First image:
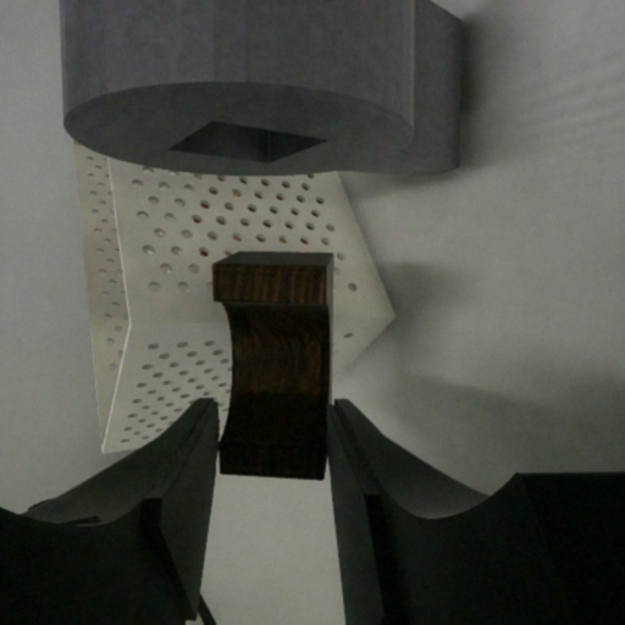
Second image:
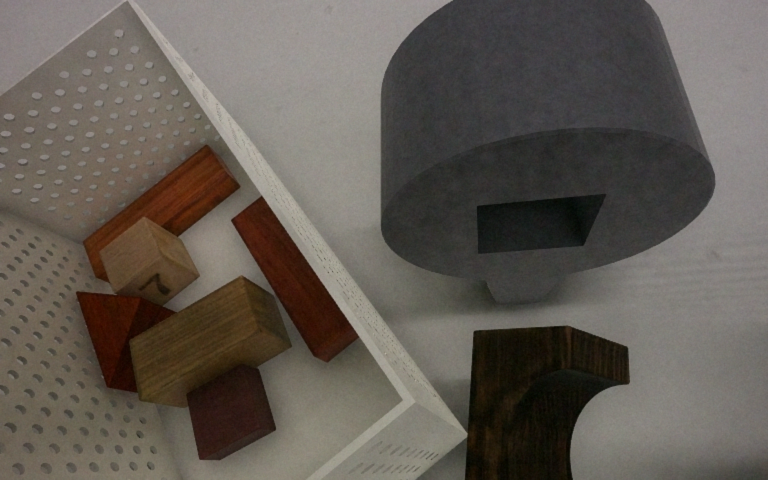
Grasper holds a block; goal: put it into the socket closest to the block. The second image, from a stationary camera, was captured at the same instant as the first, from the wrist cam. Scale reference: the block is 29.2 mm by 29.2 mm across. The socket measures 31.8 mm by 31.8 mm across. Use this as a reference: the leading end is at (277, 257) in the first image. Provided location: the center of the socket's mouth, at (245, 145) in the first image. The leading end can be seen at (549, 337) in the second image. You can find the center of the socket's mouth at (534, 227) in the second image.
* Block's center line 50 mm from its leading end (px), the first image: (279, 425)
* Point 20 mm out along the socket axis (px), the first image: (246, 221)
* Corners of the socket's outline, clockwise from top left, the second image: (476, 205), (607, 193), (583, 245), (478, 254)
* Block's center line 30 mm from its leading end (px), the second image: (548, 457)
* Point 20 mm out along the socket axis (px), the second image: (545, 294)
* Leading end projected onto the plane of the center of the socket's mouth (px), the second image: (534, 240)
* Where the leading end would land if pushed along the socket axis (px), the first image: (276, 149)

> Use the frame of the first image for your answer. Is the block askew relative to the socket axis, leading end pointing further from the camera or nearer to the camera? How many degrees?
Nearer, 9.3°

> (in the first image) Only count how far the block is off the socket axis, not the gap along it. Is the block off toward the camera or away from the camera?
away from the camera

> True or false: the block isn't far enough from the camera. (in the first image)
False

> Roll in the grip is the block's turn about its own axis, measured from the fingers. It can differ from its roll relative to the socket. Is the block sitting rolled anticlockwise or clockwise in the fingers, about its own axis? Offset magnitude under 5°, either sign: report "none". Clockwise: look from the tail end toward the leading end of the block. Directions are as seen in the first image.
Anticlockwise

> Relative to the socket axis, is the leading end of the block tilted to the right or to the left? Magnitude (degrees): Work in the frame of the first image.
Left, 0.2°
